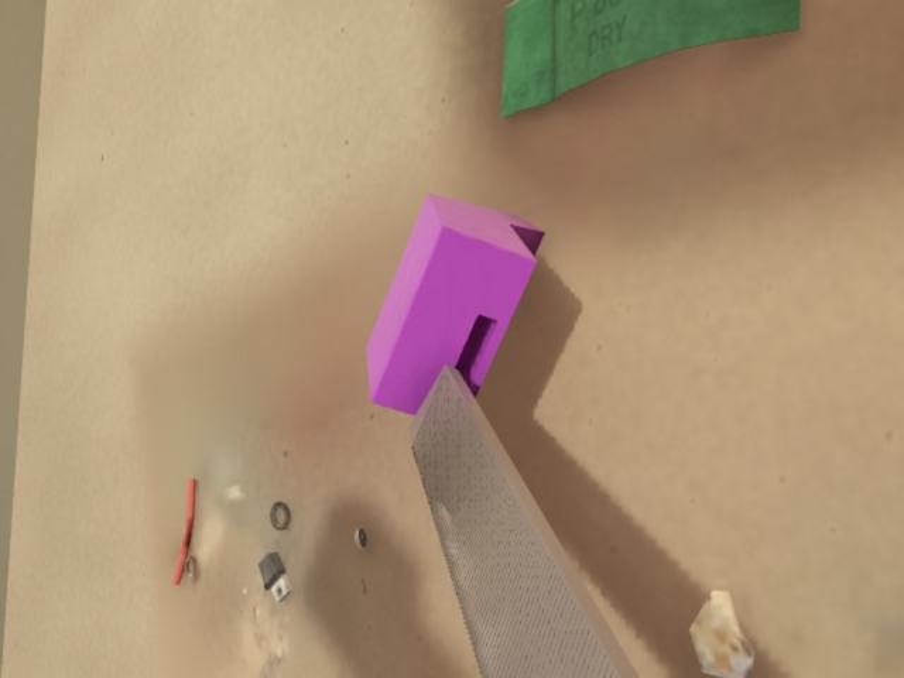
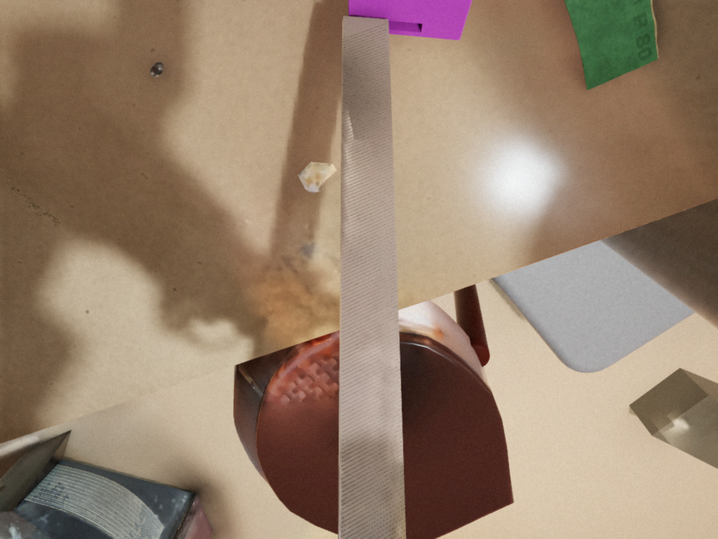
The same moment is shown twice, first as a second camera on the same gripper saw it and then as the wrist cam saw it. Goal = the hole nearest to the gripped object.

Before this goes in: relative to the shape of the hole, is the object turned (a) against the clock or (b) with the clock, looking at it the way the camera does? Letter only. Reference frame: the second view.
b

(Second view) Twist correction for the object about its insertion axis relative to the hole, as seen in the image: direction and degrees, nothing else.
counterclockwise 10°

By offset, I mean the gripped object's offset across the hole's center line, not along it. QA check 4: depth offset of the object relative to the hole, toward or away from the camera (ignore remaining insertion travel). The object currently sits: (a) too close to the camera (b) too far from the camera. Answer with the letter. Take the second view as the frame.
a

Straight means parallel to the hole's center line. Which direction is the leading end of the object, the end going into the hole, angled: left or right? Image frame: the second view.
left

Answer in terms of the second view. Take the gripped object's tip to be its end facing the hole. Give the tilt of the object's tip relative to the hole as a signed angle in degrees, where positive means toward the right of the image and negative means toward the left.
-5°

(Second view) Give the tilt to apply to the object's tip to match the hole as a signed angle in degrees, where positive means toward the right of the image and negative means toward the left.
+5°

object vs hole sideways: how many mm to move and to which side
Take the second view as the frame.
14 mm, right

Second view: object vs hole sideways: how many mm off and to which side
14 mm, left

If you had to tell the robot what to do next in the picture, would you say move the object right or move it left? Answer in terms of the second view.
I'd say move it right.
